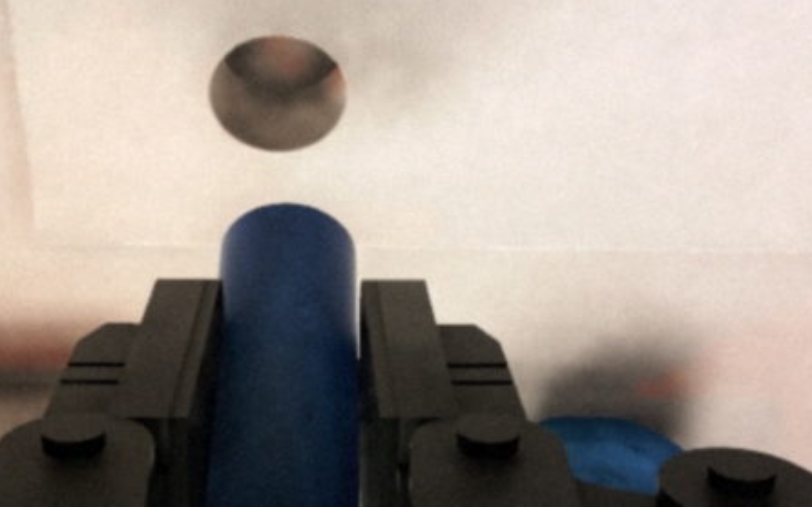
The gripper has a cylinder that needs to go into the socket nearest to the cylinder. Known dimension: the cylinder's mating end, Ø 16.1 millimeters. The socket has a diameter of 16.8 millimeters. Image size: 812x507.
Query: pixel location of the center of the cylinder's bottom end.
(288, 252)

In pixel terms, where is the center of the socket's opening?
(278, 94)

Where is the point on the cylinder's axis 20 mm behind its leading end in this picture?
(283, 379)

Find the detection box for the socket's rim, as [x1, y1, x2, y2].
[210, 36, 346, 151]

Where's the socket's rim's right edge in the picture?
(346, 98)

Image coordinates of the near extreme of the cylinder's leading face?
(291, 199)

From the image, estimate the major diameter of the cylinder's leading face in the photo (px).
136

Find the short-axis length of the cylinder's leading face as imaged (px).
100

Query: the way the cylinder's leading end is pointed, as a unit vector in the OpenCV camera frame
[-0.01, -0.58, 0.82]

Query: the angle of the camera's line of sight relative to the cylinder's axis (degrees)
42

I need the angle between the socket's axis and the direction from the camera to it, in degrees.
33

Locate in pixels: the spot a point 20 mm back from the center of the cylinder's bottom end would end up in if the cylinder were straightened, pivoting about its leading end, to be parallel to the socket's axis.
(283, 372)

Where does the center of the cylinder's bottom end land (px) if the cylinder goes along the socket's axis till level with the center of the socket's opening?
(292, 166)

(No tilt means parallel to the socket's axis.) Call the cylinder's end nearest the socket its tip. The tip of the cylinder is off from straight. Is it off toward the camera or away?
toward

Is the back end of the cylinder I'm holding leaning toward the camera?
No.

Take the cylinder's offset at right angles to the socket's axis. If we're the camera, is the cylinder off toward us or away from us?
away from us

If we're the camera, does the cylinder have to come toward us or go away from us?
toward us

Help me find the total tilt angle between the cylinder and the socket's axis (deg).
3
